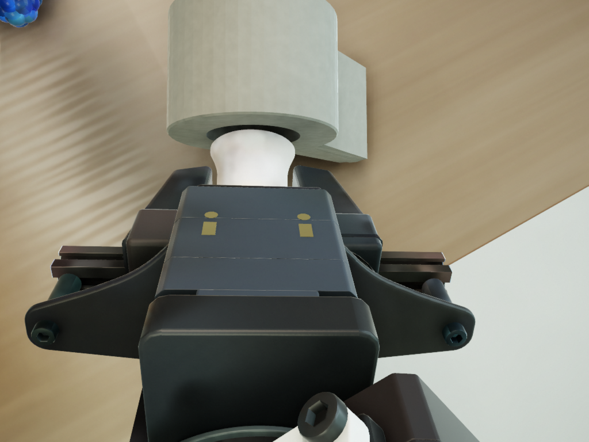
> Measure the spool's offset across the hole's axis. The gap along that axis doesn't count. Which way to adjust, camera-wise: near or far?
Near.
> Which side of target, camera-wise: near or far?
Far.
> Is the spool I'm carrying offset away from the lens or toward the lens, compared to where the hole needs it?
It's offset away from the lens.
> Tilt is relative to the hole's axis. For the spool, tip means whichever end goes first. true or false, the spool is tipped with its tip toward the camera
false
